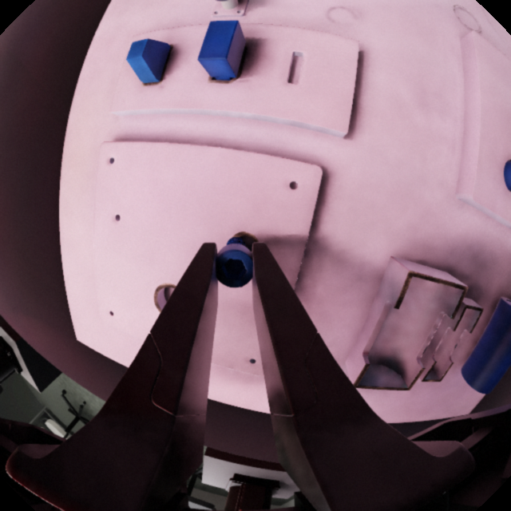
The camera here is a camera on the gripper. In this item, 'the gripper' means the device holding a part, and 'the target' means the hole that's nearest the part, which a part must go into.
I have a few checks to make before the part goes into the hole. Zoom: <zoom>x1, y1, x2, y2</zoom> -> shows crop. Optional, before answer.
<zoom>180, 210, 280, 310</zoom>
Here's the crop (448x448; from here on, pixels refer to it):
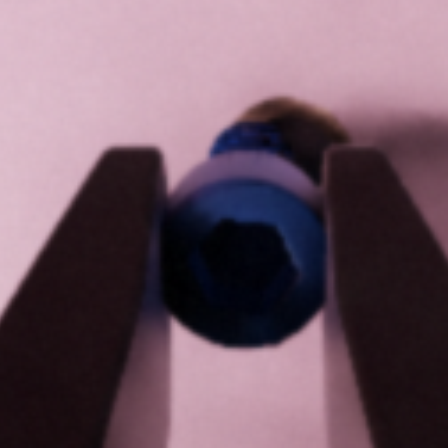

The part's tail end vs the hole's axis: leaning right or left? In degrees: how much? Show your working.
Leading end at x=251, y=161
20 mm back along its center line: x=246, y=230
If it were straight, that would be at x=192, y=224
The difference has a component of 52.2 px right
At about 12.82 px/mm, that's 52.2 / 12.82 = 4.1 mm
Its tail end leans asin(4.1 / 20) = 12° that way, so its leading end points left
Answer: Right, 12°

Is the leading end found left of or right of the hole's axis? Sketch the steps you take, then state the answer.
Leading end at x=251, y=161, hole at x=290, y=164
Gap along the axis ≈ 1.4 mm
Pushed straight in, it lands at x=254, y=157
Its miss has a component of 35.1 px left
Scale that way ≈ 10.33 px/mm
Offset = 35.1 / 10.33 = 3.4 mm
Answer: Left

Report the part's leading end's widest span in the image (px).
86 px

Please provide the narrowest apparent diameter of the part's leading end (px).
83 px
